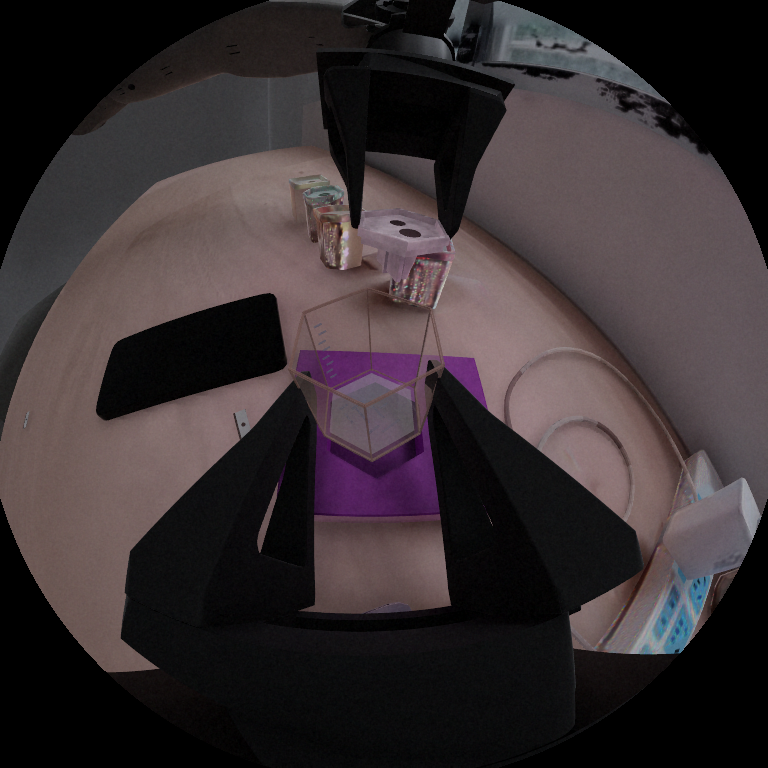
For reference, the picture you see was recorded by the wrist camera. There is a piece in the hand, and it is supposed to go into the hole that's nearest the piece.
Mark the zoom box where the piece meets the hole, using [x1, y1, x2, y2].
[190, 280, 450, 540]
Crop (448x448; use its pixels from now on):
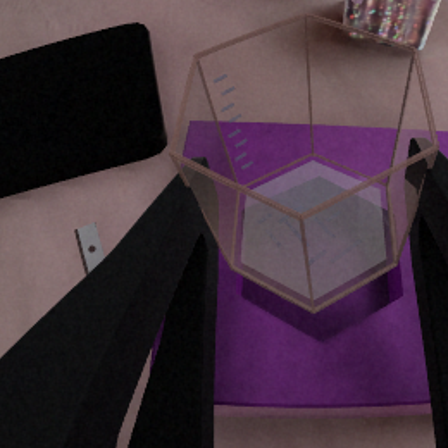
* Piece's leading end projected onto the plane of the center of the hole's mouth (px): (311, 239)
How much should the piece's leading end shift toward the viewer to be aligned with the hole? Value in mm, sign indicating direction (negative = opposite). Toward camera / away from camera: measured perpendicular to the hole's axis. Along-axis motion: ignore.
3.3
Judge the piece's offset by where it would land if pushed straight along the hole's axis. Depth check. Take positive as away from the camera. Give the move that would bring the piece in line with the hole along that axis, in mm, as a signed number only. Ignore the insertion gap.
-3.3
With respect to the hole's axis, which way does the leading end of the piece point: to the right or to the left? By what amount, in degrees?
6° right
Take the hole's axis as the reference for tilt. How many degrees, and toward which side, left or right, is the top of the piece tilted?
6 degrees, left
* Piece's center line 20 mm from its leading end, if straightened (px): (319, 178)
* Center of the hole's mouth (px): (319, 252)
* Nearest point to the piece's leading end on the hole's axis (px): (321, 240)
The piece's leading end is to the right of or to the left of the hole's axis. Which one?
Left
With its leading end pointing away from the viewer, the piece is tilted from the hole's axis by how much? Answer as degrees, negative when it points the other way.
0
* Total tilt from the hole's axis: 6°
